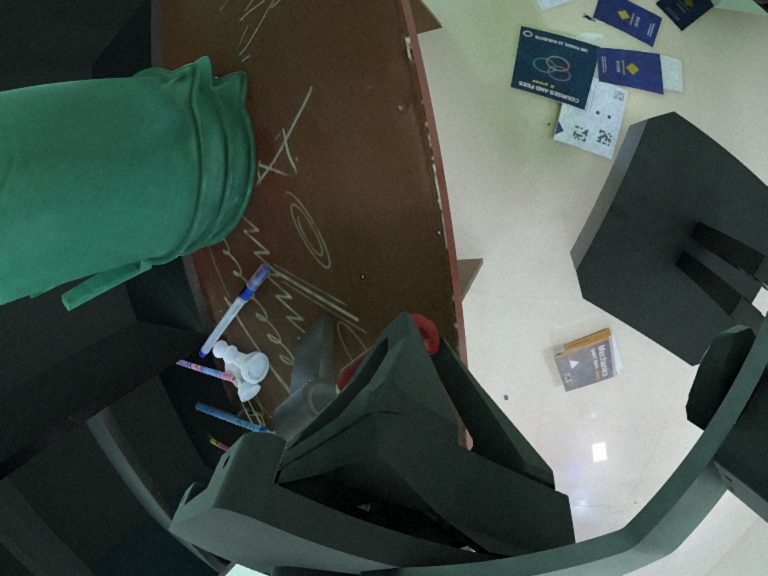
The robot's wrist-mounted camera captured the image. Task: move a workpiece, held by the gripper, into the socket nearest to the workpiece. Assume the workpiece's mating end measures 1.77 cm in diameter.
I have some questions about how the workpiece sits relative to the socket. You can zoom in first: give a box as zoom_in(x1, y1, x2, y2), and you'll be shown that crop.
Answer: zoom_in(260, 370, 360, 470)
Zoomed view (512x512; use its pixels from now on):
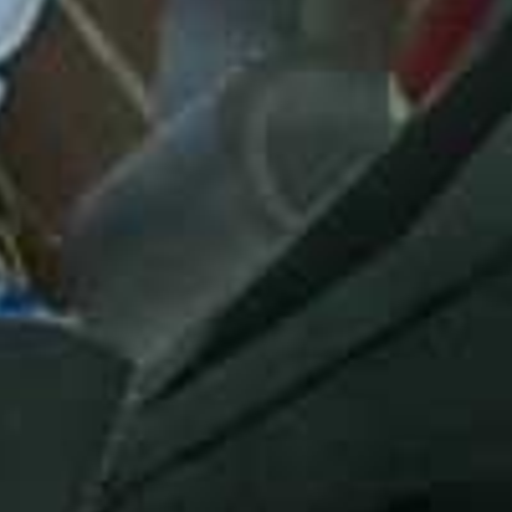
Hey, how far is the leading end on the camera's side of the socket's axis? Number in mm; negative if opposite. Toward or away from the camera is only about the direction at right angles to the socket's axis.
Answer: 3.7
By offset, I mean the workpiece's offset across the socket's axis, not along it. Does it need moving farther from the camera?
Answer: Yes.
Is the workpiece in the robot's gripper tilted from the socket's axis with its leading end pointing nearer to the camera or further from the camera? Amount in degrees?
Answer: Further, 3 degrees
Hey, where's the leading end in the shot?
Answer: [421, 99]
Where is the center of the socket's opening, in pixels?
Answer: [338, 160]
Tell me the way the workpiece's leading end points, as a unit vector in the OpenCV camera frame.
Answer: [-0.60, 0.55, 0.58]
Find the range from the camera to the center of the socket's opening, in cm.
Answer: 20.5 cm
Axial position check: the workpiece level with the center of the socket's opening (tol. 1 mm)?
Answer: No
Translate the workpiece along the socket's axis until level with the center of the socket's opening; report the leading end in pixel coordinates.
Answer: [315, 173]
